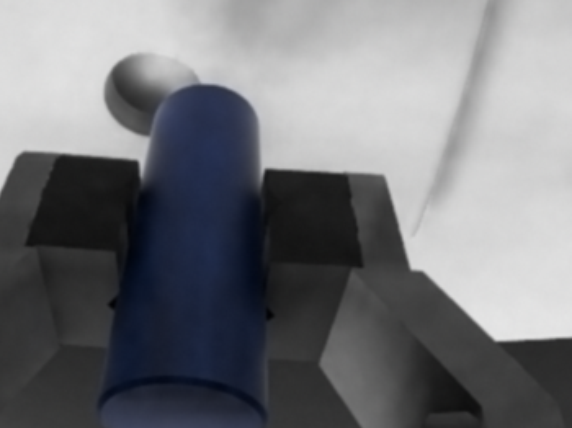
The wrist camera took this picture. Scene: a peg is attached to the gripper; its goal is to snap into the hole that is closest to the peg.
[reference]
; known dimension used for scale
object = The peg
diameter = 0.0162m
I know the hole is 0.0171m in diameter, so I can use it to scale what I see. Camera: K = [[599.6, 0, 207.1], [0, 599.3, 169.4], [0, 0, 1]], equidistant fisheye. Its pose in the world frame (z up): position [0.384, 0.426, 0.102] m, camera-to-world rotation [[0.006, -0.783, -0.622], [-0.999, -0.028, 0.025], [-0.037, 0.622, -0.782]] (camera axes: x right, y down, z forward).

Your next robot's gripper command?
Move the peg 9.2 mm left and 3.6 mm to the far side. Then push it straight in.

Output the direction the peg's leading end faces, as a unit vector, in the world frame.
[0.00, -0.01, -1.00]

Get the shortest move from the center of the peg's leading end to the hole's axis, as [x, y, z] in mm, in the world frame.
[-2.3, 9.7, 0.0]

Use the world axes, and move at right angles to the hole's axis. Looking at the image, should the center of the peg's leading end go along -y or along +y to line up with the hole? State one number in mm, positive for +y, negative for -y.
9.7

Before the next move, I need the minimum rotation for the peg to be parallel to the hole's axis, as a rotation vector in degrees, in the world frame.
[1, 0, 0]
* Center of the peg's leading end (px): x=206, y=128
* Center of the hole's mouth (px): x=153, y=96
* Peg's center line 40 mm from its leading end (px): x=187, y=349
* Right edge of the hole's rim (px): x=202, y=103
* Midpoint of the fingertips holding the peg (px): x=200, y=195
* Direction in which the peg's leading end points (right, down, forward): [0.05, -0.62, 0.78]
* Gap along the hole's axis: 12.8 mm
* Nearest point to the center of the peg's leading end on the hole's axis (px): x=144, y=139
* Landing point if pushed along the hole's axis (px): x=209, y=86
